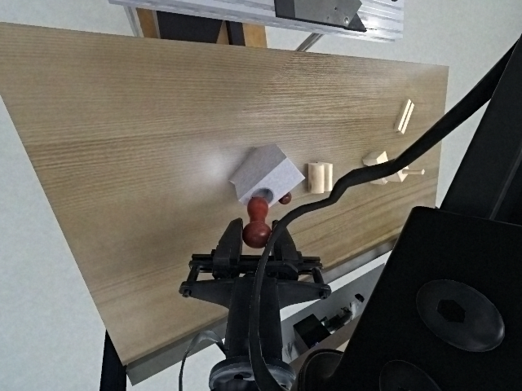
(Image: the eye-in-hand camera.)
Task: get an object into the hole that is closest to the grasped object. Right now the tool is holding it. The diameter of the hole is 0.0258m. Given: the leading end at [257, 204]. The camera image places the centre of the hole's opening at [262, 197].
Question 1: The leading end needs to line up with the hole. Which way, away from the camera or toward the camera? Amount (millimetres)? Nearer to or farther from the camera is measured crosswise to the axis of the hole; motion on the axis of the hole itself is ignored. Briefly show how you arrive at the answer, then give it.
Leading end at [257, 204], hole at [262, 197]
Gap along the axis ≈ 4.7 mm
Pushed straight in, it lands at [257, 202]
Its miss has a component of 2.1 px away from the camera
Scale that way ≈ 0.66 px/mm
Offset = 2.1 / 0.66 = 3.2 mm
Answer: toward, 3.2 mm
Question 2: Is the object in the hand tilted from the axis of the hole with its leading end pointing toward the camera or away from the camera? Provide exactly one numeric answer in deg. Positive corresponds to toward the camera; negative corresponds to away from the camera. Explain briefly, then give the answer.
Leading end at [257, 204]
50 mm back along its center line: [257, 237]
If it were straight, that would be at [269, 238]
The difference has a component of 4.0 px toward the camera
At about 0.69 px/mm, that's 4.0 / 0.69 = 5.8 mm
Its back end leans asin(5.8 / 50) = 7° that way, so its leading end points away from the camera
Answer: -7
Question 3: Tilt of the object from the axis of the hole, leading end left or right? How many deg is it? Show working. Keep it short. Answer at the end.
Leading end at [257, 204]
50 mm back along its center line: [257, 237]
If it were straight, that would be at [269, 238]
The difference has a component of 11.5 px left
At about 1.09 px/mm, that's 11.5 / 1.09 = 10.6 mm
Its back end leans asin(10.6 / 50) = 12° that way, so its leading end points right
Answer: right, 12 deg
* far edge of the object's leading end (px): [260, 212]
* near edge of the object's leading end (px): [255, 196]
